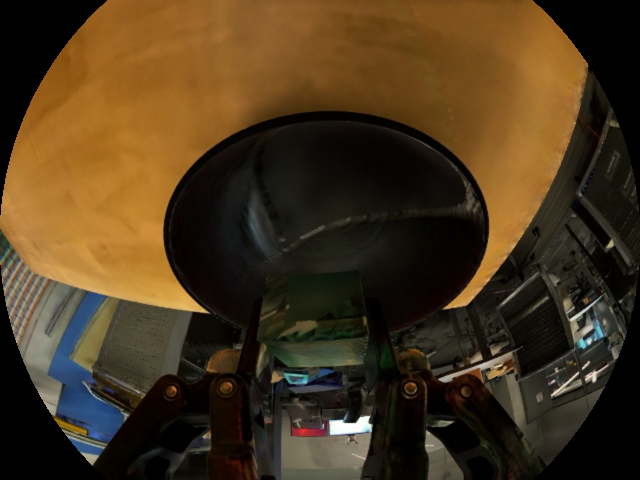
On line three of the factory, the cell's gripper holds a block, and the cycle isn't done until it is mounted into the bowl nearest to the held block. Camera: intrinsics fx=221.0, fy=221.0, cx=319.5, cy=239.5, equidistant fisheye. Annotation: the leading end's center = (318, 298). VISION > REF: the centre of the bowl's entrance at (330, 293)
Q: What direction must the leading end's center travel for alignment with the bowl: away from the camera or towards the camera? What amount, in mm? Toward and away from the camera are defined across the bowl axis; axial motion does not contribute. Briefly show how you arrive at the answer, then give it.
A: Leading end at (318, 298), bowl at (330, 293)
Gap along the axis ≈ 7.1 mm
Pushed straight in, it lands at (318, 285)
Its miss has a component of 7.9 px towards the camera
Scale that way ≈ 1.08 px/mm
Offset = 7.9 / 1.08 = 7.3 mm
=> Away, 7.3 mm
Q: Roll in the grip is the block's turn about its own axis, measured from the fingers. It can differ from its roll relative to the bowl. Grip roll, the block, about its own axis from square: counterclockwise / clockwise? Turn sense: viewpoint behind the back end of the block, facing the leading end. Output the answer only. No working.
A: Counterclockwise
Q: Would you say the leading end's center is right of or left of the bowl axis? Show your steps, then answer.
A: Leading end at (318, 298), bowl at (330, 293)
Gap along the axis ≈ 7.1 mm
Pushed straight in, it lands at (318, 285)
Its miss has a component of 11.2 px left
Scale that way ≈ 2.01 px/mm
Offset = 11.2 / 2.01 = 5.6 mm
=> Left
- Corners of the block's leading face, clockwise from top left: (266, 276), (359, 268), (359, 313), (290, 318)
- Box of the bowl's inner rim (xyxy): [166, 120, 485, 344]
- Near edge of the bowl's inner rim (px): (328, 118)
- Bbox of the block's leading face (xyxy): [266, 268, 359, 318]
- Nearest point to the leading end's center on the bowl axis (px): (330, 305)
